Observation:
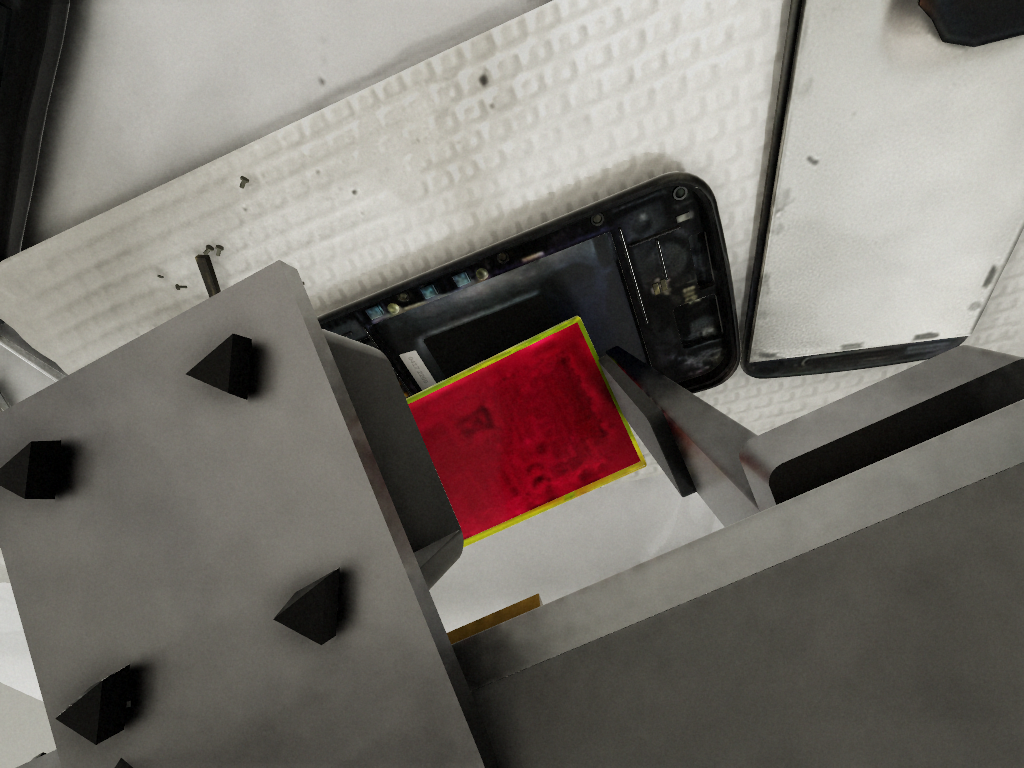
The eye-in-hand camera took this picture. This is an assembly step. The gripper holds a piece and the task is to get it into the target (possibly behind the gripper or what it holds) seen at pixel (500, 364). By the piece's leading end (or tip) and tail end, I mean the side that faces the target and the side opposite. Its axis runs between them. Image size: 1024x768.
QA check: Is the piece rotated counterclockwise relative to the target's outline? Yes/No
Yes

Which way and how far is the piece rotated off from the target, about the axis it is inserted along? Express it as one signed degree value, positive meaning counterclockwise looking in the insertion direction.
+3°

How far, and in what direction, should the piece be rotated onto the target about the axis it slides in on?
3 degrees clockwise

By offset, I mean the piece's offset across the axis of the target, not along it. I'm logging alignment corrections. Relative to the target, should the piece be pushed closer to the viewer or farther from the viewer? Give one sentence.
It should be pushed closer to the viewer.

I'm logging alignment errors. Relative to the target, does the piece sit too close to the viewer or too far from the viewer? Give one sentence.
It sits too far from the viewer.

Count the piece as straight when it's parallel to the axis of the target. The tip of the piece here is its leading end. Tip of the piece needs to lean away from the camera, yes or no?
No

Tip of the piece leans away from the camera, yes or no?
Yes
